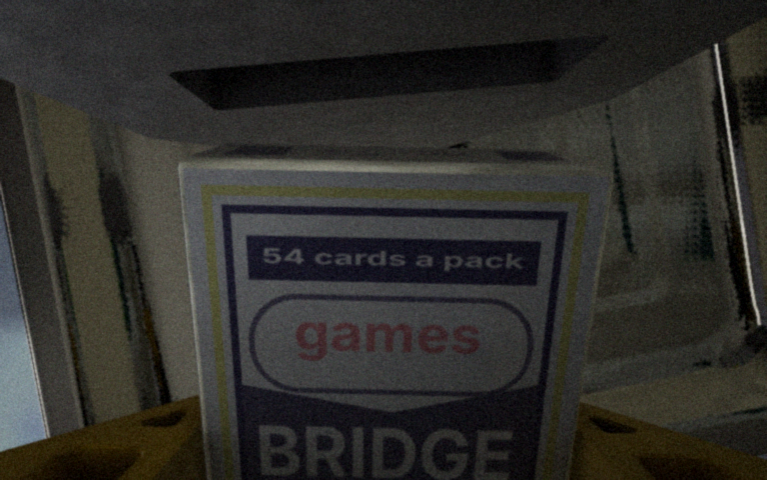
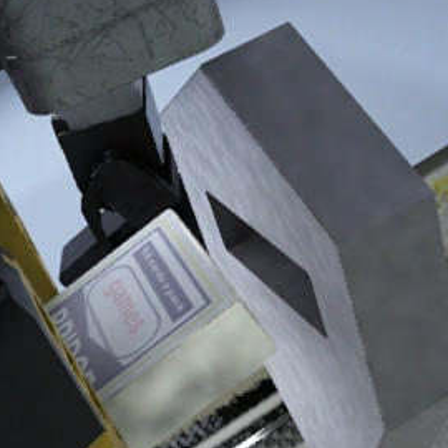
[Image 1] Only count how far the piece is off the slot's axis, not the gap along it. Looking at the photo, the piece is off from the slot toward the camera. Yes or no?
Yes

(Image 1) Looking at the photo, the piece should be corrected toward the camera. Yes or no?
No

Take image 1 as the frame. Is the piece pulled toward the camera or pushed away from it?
pulled

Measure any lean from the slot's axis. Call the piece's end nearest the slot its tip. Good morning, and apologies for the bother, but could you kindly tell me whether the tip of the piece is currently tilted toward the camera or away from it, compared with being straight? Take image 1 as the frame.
Toward

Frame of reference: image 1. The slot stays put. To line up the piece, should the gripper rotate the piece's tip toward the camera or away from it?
Rotate the tip 15° away from the camera.

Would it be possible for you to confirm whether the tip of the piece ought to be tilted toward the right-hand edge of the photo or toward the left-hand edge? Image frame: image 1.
It ought to be tilted toward the left-hand edge.

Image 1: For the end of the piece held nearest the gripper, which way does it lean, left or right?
left

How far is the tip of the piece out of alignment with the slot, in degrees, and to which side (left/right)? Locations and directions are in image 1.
7 degrees, right
